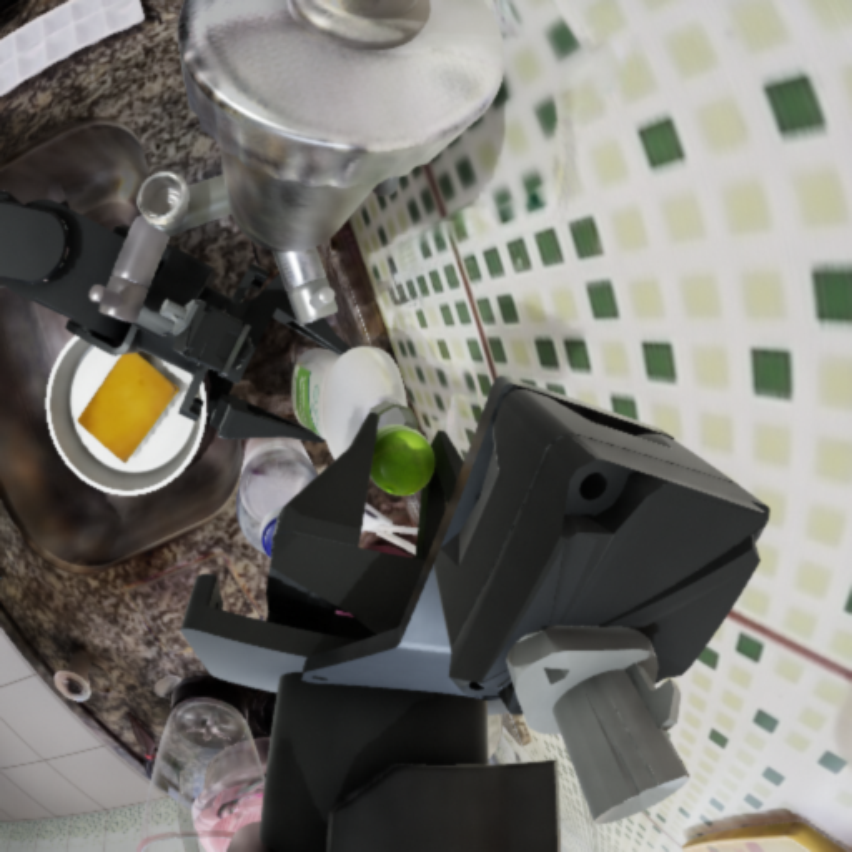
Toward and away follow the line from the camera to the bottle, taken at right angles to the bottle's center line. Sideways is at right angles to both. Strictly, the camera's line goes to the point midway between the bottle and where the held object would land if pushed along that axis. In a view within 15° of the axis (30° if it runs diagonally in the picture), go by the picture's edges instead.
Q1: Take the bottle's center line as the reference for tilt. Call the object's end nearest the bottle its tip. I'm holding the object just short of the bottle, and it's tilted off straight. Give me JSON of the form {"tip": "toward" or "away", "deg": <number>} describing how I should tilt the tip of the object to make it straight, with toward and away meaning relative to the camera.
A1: {"tip": "toward", "deg": 13.5}
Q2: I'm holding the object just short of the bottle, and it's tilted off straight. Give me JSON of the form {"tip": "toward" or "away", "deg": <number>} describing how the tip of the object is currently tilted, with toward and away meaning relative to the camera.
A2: {"tip": "away", "deg": 13.5}
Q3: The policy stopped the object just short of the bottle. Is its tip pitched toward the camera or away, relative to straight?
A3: Its tip is pitched away from the camera.
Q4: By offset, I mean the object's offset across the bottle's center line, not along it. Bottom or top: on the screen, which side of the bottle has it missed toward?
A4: bottom
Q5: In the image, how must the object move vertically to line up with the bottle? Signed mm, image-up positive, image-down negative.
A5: +10.4 mm
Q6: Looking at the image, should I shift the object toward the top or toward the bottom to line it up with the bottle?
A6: Shift it toward the top of the image.
